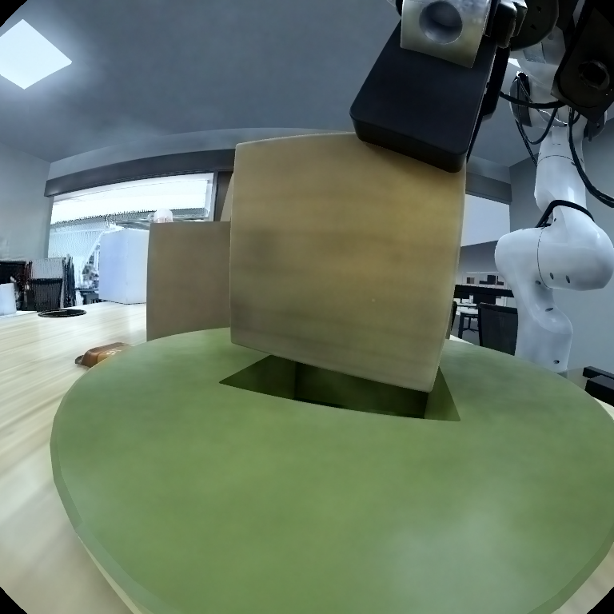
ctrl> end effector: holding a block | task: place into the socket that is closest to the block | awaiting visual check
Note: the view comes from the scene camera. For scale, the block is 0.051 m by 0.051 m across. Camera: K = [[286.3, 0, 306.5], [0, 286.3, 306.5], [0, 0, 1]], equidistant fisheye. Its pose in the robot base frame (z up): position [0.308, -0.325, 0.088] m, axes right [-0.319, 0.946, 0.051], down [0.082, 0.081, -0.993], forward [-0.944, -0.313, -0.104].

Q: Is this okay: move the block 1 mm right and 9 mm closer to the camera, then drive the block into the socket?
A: Not yet. Swing the block's rear end 2° left and 10° farther from the camera, pivoting on its lower end. Roll it 5° counterclockwise, as seen from its rear end. Then make that move, and push it straight in.
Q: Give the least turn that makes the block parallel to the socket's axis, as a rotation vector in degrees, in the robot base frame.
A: [4, -9, 0]
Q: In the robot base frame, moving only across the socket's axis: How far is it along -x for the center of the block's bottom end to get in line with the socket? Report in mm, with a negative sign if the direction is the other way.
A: -9
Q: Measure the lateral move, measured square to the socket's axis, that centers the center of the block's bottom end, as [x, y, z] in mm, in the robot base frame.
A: [9.0, 2.7, 0.0]
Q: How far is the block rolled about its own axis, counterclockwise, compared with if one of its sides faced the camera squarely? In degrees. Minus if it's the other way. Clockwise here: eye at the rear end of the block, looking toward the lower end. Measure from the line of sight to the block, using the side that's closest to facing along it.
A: -14
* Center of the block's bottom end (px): (350, 334)
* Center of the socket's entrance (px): (351, 368)
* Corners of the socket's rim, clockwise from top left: (217, 382), (297, 340), (434, 355), (461, 421)
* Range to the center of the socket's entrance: 8.0 cm
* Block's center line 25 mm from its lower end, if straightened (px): (355, 251)
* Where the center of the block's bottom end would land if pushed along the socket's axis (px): (348, 359)
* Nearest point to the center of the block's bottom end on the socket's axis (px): (354, 340)
